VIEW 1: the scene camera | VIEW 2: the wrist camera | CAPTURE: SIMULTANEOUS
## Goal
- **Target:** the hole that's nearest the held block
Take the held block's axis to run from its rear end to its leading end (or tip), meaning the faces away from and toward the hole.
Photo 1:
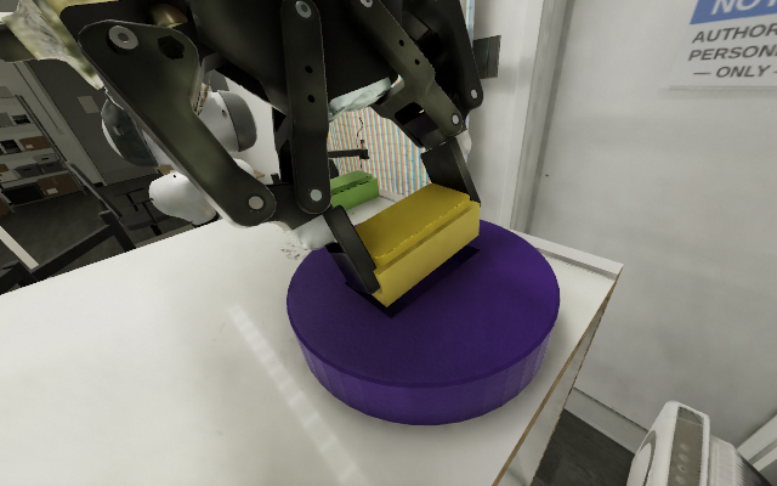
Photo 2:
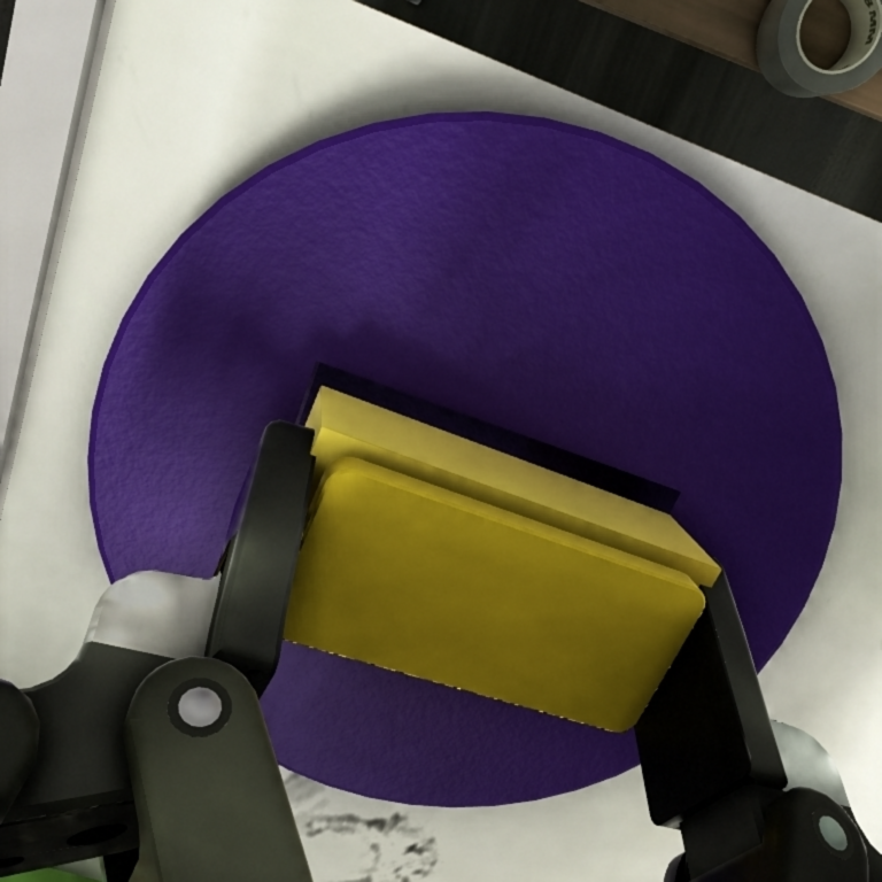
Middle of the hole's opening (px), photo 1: (415, 265)
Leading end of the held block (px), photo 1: (414, 253)
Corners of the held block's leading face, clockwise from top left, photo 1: (346, 273), (433, 215), (478, 234), (386, 307)
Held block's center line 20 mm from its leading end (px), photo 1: (409, 221)
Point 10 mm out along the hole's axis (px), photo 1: (414, 249)
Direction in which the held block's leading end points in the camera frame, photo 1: [0.16, 0.78, 0.61]
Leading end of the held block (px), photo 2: (467, 536)
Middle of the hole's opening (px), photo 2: (467, 516)
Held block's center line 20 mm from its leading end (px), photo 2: (491, 600)
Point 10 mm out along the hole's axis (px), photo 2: (470, 542)
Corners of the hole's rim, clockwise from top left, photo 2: (316, 360), (681, 491), (598, 650), (255, 540)
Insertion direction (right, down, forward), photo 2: [-0.02, -0.34, 0.94]
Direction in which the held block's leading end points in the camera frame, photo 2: [-0.14, -0.34, 0.93]
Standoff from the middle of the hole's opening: 7.4 mm
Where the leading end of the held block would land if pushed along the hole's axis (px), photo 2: (465, 518)
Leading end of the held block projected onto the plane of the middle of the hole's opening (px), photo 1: (414, 265)
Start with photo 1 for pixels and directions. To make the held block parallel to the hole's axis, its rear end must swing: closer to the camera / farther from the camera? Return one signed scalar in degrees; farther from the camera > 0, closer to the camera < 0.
7
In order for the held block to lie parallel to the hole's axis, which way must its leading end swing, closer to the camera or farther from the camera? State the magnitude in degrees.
Closer, 7°
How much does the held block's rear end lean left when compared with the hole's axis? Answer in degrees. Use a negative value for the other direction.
3
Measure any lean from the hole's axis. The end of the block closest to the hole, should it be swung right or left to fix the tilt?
It should be swung left.
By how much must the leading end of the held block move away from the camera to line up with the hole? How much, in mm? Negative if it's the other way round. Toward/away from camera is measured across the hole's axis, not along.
-0.5
